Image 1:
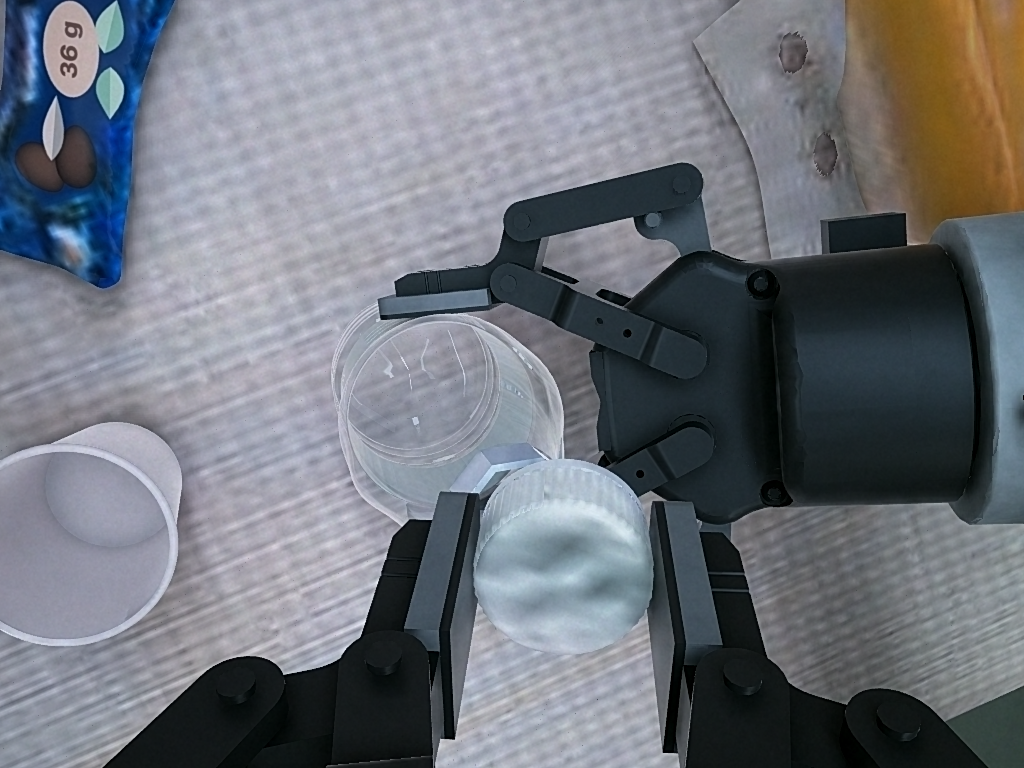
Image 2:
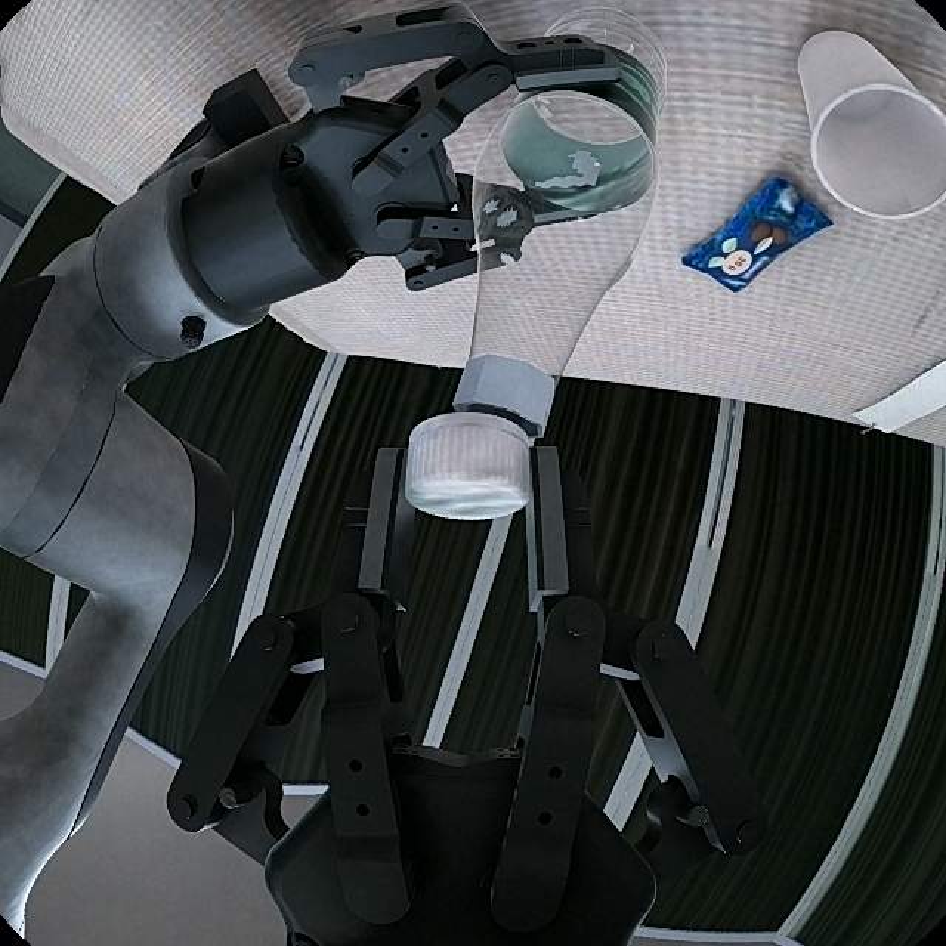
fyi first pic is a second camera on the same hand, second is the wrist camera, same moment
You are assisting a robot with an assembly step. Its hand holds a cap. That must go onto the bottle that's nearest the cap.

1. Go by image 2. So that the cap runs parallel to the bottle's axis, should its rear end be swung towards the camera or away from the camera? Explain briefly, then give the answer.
If it were straight, the cap would be seen about 77° from end-on
It's seen about 63° from end-on
Its rear end leans 77 - 63 = 14° towards the camera, so its leading end points away from the camera
=> away
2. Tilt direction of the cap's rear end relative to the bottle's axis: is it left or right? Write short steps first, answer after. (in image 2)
Leading end at (469, 442)
10 mm back along its center line: (468, 477)
If it were straight, that would be at (457, 478)
The difference has a component of 9.7 px right
At about 3.87 px/mm, that's 9.7 / 3.87 = 2.5 mm
Its rear end leans asin(2.5 / 10) = 14° that way, so its leading end points left
=> right
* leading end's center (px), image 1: (563, 532)
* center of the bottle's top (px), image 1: (524, 521)
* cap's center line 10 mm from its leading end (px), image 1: (563, 562)
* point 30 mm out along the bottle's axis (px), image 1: (567, 577)
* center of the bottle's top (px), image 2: (498, 421)
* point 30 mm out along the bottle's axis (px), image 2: (465, 529)
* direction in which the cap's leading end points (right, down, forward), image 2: [0.02, -0.92, 0.39]
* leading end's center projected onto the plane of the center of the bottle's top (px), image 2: (477, 415)
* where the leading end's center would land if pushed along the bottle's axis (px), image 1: (553, 520)
